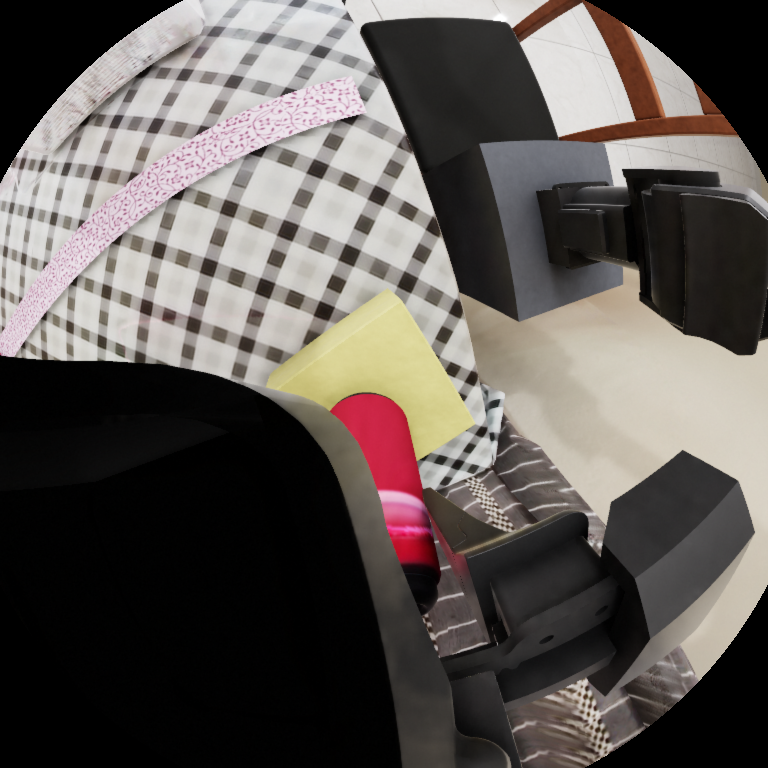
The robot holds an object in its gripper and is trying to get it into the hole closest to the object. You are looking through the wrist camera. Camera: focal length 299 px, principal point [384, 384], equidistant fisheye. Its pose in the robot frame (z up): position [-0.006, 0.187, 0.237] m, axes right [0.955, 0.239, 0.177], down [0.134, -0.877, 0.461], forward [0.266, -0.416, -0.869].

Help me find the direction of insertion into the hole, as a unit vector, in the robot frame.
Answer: [0.00, 0.00, -1.00]

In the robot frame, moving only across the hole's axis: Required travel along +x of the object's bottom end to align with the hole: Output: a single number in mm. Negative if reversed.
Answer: 2.7

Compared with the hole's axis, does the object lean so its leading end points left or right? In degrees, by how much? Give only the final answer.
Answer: Right, 3°

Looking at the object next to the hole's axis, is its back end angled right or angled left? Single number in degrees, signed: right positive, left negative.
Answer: -3

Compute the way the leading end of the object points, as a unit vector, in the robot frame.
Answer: [0.05, 0.02, -1.00]

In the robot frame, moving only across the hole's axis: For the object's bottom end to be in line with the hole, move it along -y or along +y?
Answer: -y

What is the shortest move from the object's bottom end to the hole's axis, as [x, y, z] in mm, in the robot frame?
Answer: [2.7, -7.6, 0.0]

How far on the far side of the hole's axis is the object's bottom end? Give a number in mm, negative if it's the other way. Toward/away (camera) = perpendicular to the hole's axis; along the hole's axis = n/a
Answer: -8.0

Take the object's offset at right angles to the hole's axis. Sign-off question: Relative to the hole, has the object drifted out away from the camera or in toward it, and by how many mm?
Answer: In toward the camera, 8.0 mm
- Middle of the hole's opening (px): [365, 427]
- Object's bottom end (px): [364, 423]
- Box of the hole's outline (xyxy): [325, 392, 403, 456]
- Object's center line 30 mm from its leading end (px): [368, 456]
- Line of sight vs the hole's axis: 37°
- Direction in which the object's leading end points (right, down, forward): [-0.12, -0.47, 0.87]
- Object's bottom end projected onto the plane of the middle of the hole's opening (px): [363, 417]
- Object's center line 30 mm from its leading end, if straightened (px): [371, 455]
